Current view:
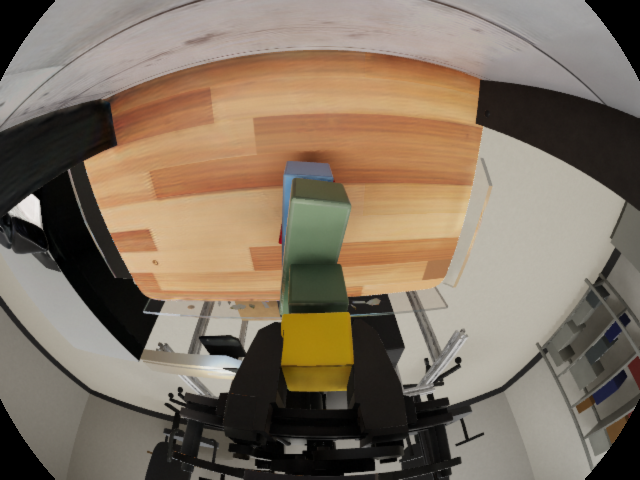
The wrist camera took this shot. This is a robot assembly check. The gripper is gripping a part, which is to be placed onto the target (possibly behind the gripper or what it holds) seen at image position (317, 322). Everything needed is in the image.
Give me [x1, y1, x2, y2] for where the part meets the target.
[270, 270, 390, 390]
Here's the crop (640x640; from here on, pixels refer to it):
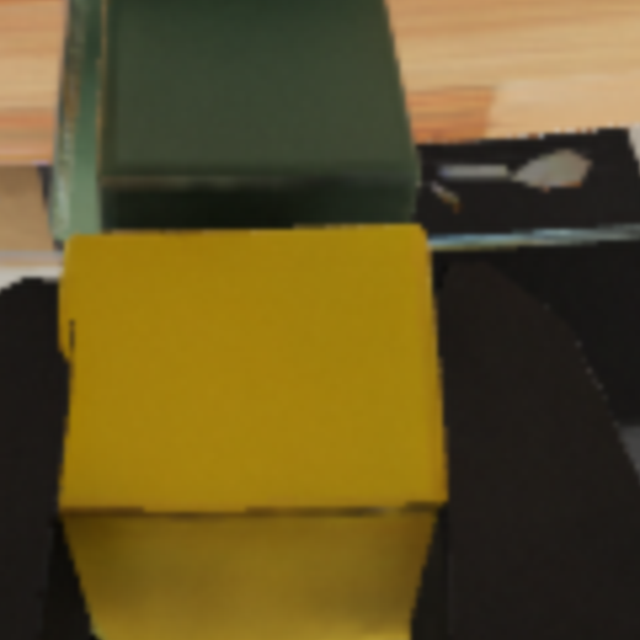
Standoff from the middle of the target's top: 6.5 mm
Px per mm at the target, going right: 10.7
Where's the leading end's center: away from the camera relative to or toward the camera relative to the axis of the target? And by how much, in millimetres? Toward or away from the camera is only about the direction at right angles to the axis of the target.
2.0 mm toward
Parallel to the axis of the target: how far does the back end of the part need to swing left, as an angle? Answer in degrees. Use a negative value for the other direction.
-4
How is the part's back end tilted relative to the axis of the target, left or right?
Left
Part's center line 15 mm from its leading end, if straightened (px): [266, 469]
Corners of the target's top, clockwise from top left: [94, 176], [425, 172], [387, 360], [109, 365]
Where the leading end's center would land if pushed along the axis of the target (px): [253, 267]
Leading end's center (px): [257, 324]
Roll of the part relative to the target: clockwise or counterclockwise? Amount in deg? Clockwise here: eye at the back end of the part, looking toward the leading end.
6° counterclockwise
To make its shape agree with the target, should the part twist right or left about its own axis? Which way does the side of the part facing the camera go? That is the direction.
Right
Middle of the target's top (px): [254, 279]
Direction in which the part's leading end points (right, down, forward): [0.01, -0.57, 0.82]
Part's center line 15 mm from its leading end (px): [254, 469]
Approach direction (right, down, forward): [-0.06, -0.57, 0.82]
